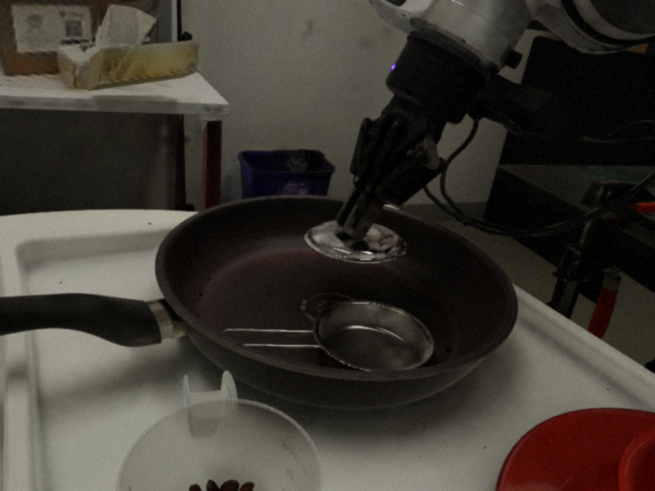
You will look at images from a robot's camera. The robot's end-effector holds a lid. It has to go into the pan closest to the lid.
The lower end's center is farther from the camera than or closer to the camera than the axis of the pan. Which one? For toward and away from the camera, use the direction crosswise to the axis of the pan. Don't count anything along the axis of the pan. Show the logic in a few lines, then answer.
Lower end at (355, 241), pan at (338, 258)
Gap along the axis ≈ 4.7 mm
Pushed straight in, it lands at (355, 246)
Its miss has a component of 14.5 px farther from the camera
Scale that way ≈ 0.48 px/mm
Offset = 14.5 / 0.48 = 30.2 mm
Answer: farther
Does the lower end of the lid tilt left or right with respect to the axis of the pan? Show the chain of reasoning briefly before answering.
Lower end at (355, 241)
10 mm back along its center line: (356, 231)
If it were straight, that would be at (357, 232)
The difference has a component of 0.5 px left
At about 1.07 px/mm, that's 0.5 / 1.07 = 0.5 mm
Its top leans asin(0.5 / 10) = 3° that way, so its lower end points right
Answer: right
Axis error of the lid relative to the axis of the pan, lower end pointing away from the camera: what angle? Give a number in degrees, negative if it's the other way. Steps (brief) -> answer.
If it were straight, the lid would be seen about 65° from end-on
It's seen about 68° from end-on
Its top leans 68 - 65 = 3° farther from the camera, so its lower end points closer to the camera
Answer: -3
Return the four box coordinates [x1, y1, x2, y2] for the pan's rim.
[163, 196, 510, 370]
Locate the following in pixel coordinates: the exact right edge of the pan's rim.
(506, 284)
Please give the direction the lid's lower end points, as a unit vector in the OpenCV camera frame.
[-0.08, 0.92, 0.38]
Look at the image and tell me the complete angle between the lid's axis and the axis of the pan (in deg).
4°
